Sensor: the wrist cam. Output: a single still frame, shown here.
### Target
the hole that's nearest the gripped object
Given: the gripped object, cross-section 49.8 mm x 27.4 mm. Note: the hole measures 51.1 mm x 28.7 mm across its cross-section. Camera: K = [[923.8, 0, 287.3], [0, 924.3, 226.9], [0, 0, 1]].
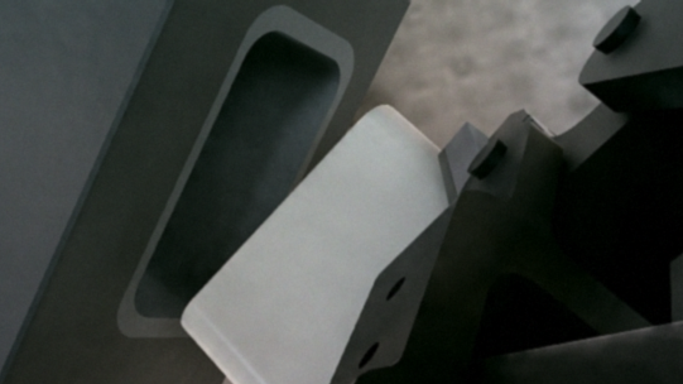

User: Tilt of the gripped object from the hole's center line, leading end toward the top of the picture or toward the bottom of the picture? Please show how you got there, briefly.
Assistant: Leading end at (298, 224)
10 mm back along its center line: (338, 264)
If it were straight, that would be at (343, 252)
The difference has a component of 13.0 px toward the bottom of the picture
At about 5.97 px/mm, that's 13.0 / 5.97 = 2.2 mm
Its back end leans asin(2.2 / 10) = 13° that way, so its leading end points toward the top of the picture
Answer: up
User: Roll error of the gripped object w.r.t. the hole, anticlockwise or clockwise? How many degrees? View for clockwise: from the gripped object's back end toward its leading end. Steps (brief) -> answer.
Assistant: Across its leading end, its midline runs from (201, 328) to (398, 117)
Matched to the hole, that would run from (213, 328) to (391, 111)
So it's rolled about 11° clockwise
Answer: 11 degrees clockwise
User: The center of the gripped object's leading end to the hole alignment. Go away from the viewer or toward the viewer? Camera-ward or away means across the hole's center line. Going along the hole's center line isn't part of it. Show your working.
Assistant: Leading end at (298, 224), hole at (242, 185)
Gap along the axis ≈ 8.0 mm
Pushed straight in, it lands at (265, 204)
Its miss has a component of 29.1 px away from the viewer
Scale that way ≈ 3.15 px/mm
Offset = 29.1 / 3.15 = 9.2 mm
Answer: toward
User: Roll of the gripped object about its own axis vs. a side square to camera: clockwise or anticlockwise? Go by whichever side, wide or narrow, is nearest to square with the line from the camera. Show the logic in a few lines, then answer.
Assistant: Across its leading end, its midline runs from (201, 328) to (398, 117)
Square to the camera, that would run from (196, 327) to (400, 121)
So it's rolled about 5° anticlockwise
Answer: anticlockwise
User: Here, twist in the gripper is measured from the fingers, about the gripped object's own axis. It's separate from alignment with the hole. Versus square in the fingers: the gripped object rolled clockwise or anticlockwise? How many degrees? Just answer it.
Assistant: 12 degrees clockwise
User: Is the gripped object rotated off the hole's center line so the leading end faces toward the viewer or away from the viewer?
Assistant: toward
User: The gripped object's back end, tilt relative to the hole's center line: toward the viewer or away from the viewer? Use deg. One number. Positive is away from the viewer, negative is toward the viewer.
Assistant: 9
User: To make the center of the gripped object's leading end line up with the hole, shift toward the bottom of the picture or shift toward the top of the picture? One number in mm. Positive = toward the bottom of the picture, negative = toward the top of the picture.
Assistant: -0.6
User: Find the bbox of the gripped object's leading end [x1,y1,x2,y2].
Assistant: [167, 93, 413, 333]
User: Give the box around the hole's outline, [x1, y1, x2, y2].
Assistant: [123, 20, 349, 319]
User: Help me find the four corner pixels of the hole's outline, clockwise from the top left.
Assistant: (261, 20), (349, 67), (226, 319), (123, 317)
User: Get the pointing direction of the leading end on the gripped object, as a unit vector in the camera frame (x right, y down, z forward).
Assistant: [-0.66, -0.67, 0.34]
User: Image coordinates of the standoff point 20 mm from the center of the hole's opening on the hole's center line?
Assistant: (332, 241)
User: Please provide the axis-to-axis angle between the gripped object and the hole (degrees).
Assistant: 16
